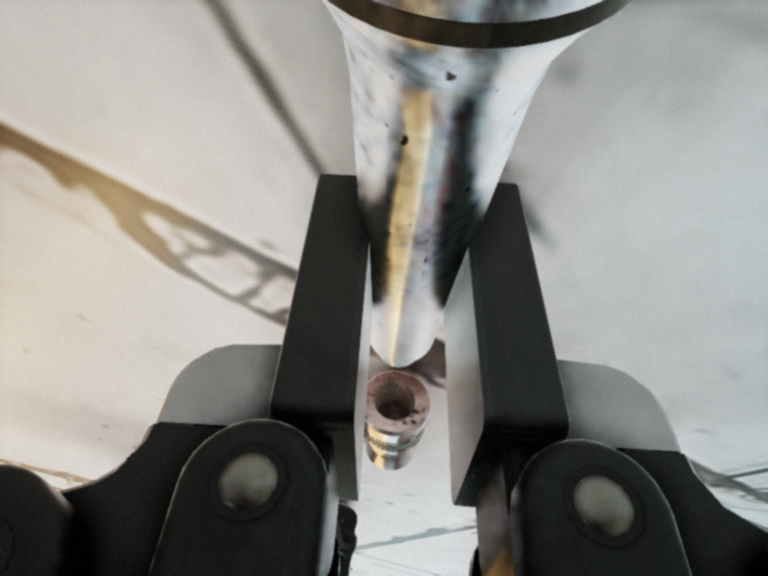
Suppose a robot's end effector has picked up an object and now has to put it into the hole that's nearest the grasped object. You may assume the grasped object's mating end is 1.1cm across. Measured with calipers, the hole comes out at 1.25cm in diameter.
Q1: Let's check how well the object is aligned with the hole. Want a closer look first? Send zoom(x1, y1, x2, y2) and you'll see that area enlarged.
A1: zoom(250, 220, 550, 520)
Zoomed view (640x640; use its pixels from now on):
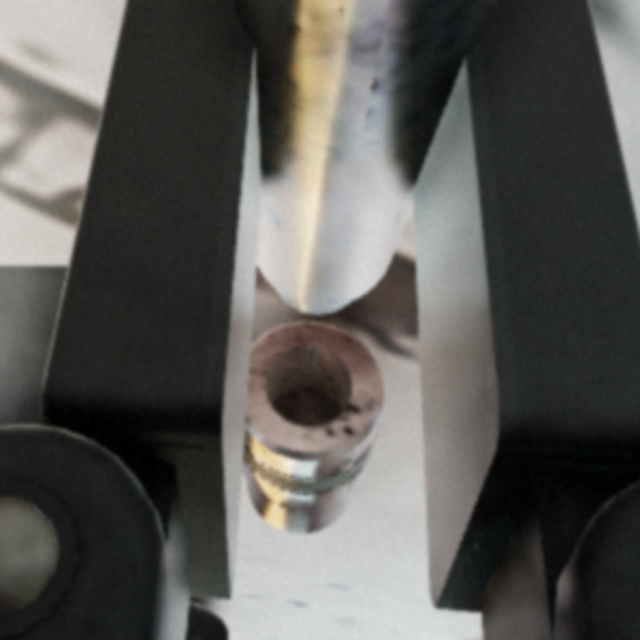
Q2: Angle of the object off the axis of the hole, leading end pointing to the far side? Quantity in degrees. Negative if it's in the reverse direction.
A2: 17
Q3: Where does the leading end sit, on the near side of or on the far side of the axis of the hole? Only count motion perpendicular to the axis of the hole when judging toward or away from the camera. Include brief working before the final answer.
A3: Leading end at (317, 268), hole at (308, 385)
Gap along the axis ≈ 34.5 mm
Pushed straight in, it lands at (306, 394)
Its miss has a component of 9.7 px to the near side
Scale that way ≈ 6.47 px/mm
Offset = 9.7 / 6.47 = 1.5 mm
So: near side
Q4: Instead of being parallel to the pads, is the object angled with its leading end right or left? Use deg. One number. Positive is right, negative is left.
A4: 0
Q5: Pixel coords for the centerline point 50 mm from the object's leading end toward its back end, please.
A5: (344, 95)
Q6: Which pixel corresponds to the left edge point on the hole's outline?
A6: (265, 380)
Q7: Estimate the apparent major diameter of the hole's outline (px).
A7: 88 px
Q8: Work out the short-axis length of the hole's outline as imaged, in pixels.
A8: 80 px
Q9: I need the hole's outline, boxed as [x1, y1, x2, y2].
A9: [265, 345, 352, 426]
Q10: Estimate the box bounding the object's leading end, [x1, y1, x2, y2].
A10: [270, 223, 364, 314]
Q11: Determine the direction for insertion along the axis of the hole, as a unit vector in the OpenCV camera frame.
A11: [-0.02, 0.62, 0.79]
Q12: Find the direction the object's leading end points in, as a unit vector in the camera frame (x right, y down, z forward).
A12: [-0.01, 0.36, 0.93]
